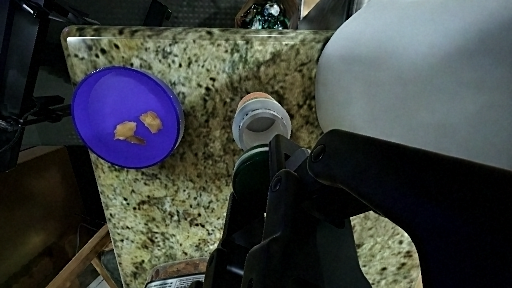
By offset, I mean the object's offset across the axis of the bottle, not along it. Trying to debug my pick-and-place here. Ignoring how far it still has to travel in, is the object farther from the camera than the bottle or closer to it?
Farther
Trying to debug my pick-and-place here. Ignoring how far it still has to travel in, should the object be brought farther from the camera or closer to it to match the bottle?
Closer
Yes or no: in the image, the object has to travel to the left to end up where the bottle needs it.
No
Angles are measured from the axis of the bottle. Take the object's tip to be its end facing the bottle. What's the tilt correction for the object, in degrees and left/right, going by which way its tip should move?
6.6° left
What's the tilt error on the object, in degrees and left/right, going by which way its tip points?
6.6° right
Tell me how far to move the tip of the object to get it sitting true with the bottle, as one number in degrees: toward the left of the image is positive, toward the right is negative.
6.6°
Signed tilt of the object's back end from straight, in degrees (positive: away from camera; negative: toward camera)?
+9.3°
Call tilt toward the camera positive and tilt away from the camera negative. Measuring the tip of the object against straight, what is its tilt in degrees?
+9.3°
